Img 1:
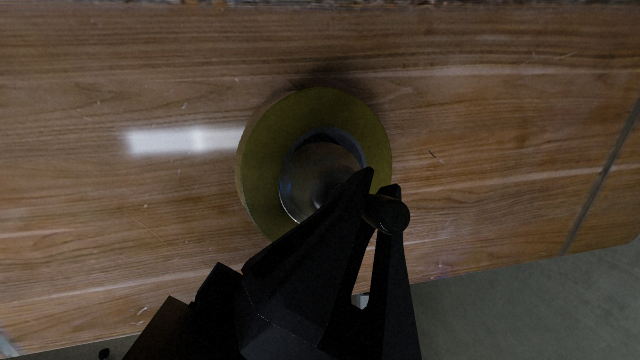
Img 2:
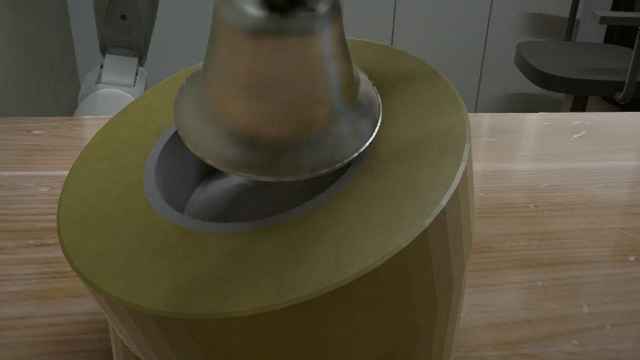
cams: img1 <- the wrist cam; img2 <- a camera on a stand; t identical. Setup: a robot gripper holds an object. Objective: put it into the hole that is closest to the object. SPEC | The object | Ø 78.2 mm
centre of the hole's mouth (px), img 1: (327, 175)
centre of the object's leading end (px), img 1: (322, 185)
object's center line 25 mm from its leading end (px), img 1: (329, 188)
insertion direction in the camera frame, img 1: [-0.43, -0.16, 0.89]
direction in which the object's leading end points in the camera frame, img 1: [-0.20, -0.07, 0.98]
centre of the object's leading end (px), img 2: (278, 107)
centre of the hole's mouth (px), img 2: (257, 144)
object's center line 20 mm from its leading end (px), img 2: (278, 64)
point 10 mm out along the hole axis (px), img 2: (250, 124)
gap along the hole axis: 10.2 mm
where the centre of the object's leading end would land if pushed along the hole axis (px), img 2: (285, 128)
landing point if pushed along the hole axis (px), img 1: (317, 183)
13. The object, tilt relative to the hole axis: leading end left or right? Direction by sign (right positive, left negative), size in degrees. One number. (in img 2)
-12
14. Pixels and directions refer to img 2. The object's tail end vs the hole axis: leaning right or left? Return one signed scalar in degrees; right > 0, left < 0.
12
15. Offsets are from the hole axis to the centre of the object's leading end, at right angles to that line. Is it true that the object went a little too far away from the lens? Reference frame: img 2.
Yes
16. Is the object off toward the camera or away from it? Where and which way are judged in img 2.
away
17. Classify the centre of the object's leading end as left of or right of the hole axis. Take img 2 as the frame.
right
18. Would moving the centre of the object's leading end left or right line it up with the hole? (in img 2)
left
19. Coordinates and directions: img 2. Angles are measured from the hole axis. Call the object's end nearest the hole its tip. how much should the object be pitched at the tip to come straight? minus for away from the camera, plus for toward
+9°
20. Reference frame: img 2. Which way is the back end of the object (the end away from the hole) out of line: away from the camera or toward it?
Toward it
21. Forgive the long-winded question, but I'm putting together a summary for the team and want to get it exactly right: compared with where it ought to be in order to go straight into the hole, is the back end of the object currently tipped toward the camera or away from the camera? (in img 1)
Toward
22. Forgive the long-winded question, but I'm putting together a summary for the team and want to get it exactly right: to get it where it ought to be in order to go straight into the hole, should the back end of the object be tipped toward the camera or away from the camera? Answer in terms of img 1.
Away
